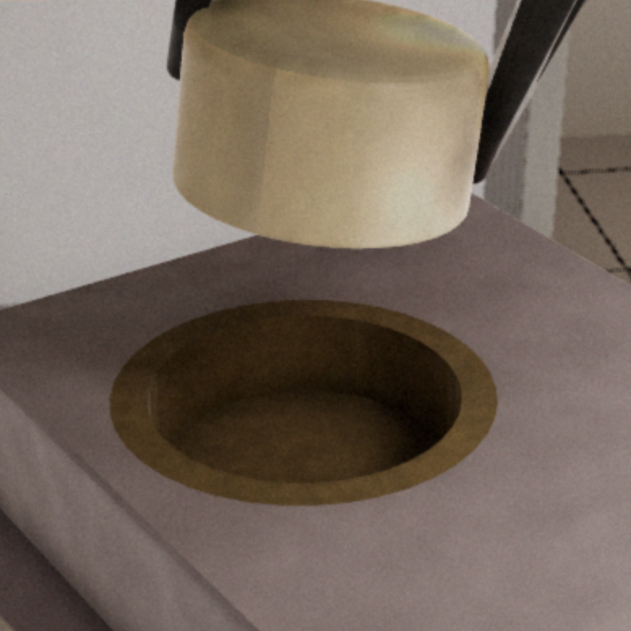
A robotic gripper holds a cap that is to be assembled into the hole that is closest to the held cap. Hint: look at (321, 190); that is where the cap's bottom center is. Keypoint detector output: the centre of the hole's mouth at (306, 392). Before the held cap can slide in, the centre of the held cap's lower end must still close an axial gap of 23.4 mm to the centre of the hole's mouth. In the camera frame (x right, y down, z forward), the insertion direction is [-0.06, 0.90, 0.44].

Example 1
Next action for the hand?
Tilt the cap's rear end 6 degrees left and 4 degrees toward the camera, pivoting on its bottom. Move the cap 1.5 mm left and 1.2 mm toward the camera. Then slide it straight in.
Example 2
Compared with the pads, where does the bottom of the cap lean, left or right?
Right
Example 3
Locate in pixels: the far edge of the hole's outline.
(307, 315)
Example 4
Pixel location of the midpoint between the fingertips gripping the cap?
(337, 105)
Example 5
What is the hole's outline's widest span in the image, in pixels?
314
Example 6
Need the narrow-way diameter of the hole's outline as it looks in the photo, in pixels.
166
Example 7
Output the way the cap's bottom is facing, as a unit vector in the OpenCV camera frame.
[-0.16, 0.92, 0.35]
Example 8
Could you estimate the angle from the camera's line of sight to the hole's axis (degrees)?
58
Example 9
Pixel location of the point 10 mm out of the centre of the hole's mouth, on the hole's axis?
(306, 311)
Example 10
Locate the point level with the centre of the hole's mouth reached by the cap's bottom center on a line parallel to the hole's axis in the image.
(320, 387)
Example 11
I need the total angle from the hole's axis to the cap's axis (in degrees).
7
